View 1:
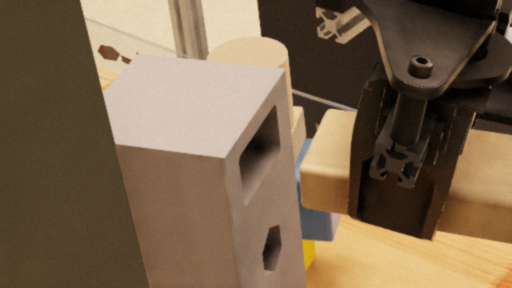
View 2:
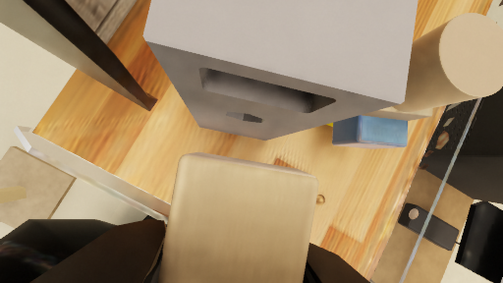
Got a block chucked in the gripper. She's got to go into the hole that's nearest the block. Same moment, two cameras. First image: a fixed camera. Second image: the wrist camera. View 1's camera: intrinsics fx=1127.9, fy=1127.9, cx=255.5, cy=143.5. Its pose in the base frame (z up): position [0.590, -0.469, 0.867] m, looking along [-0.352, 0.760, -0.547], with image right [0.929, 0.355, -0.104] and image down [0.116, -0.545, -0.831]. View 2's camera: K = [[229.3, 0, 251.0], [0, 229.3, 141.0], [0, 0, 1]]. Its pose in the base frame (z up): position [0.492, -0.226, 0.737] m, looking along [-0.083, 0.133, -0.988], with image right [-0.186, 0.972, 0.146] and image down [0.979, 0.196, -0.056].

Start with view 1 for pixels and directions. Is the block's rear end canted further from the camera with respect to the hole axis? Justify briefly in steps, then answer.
Leading end at (313, 156)
50 mm back along its center line: (487, 185)
If it were straight, that would be at (487, 178)
The difference has a component of 1.6 px further from the camera
At about 0.57 px/mm, that's 1.6 / 0.57 = 2.8 mm
Its rear end leans asin(2.8 / 50) = 3° that way, so its leading end points nearer to the camera
=> Yes

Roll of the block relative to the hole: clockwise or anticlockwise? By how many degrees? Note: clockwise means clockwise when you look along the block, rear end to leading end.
Anticlockwise, 5°

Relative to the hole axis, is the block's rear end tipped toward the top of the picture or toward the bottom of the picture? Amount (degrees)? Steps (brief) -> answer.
Leading end at (313, 156)
50 mm back along its center line: (487, 185)
If it were straight, that would be at (487, 178)
The difference has a component of 6.5 px toward the bottom of the picture
At about 3.66 px/mm, that's 6.5 / 3.66 = 1.8 mm
Its rear end leans asin(1.8 / 50) = 2° that way, so its leading end points toward the top of the picture
=> Down, 2°

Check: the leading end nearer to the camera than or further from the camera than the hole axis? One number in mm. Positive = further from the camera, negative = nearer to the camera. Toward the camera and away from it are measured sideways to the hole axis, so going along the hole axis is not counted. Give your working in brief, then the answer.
View 1: leading end at (313, 156), hole at (260, 154)
View 2: leading end at (249, 162), hole at (263, 94)
Let g be the gap along the axis, d the offset away from view 1's camera, and s the offset downward in view 1
s ≈ -1.3 mm
In view 1 it looks 15.2 mm out along the axis: 0.94 g + 0.35 d = 15.2
In view 2 it looks -0.2 mm across the axis (right is positive): 0.71 d - 0.7 s = -0.2
Solving: g = 16.8 mm, d = -1.6 mm
=> -1.6

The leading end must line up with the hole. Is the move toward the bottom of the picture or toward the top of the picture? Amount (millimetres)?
Down, 1.3 mm

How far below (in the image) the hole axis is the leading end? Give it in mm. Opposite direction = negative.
-1.3

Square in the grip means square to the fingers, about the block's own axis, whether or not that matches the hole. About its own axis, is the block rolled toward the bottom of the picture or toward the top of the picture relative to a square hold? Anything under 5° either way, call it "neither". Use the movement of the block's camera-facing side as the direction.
Down
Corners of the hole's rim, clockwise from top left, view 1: (275, 102), (281, 150), (245, 208), (238, 158)
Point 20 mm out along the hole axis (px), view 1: (325, 162)
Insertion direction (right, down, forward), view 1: [-0.93, -0.12, 0.35]
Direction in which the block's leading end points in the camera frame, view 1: [-0.94, -0.15, 0.30]
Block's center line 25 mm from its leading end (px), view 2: (231, 270)
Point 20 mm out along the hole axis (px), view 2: (248, 175)
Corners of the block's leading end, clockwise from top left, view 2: (178, 152), (194, 150), (301, 168), (322, 177)
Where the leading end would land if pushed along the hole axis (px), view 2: (263, 91)
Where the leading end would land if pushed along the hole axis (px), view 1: (259, 149)
